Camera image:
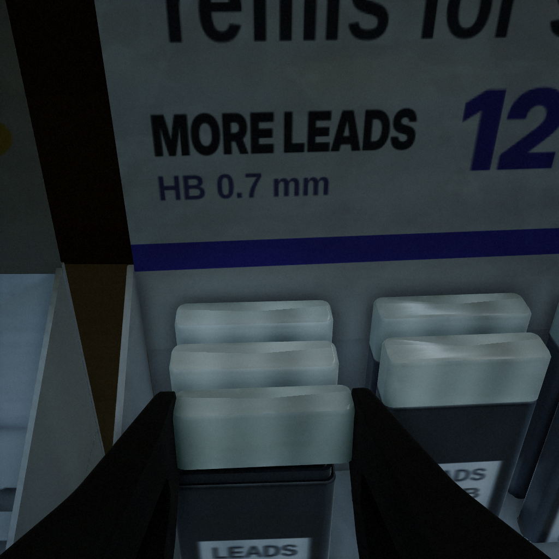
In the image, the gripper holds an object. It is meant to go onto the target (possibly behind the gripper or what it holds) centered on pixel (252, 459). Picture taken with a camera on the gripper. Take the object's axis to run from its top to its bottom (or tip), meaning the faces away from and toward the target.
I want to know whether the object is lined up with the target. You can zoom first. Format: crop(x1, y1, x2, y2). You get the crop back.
crop(120, 269, 410, 559)
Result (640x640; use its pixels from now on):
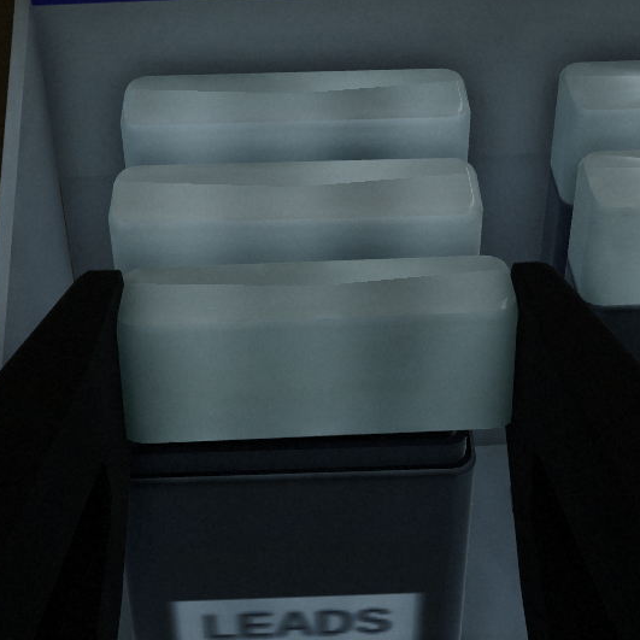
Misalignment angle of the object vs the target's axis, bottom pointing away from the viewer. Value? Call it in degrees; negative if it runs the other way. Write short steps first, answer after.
If it were straight, the object would be seen about 41° from end-on
It's seen about 49° from end-on
Its top leans 49 - 41 = 8° away from the viewer, so its bottom points toward the viewer
Answer: -8
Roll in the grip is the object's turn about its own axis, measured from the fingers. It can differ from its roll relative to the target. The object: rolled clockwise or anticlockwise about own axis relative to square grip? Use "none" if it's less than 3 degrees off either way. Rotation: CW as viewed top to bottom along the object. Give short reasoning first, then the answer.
Across its bottom, its midline runs from [125, 412] to [509, 396]
Square in the fingers, that would run from [126, 410] to [510, 399]
So it's rolled about 1° anticlockwise
Answer: none
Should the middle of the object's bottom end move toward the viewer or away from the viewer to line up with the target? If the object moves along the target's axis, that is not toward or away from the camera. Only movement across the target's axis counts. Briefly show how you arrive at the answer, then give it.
Bottom at [318, 404], target at [292, 419]
Gap along the axis ≈ 5.6 mm
Pushed straight on, it lands at [318, 449]
Its miss has a component of 30.4 px toward the viewer
Scale that way ≈ 9.27 px/mm
Offset = 30.4 / 9.27 = 3.3 mm
Answer: away
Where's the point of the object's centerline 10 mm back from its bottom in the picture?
[316, 306]
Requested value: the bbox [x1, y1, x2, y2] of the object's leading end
[120, 365, 517, 447]
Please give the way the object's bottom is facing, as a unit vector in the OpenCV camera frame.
[0.01, 0.91, 0.42]
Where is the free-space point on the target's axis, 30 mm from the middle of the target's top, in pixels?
[287, 150]
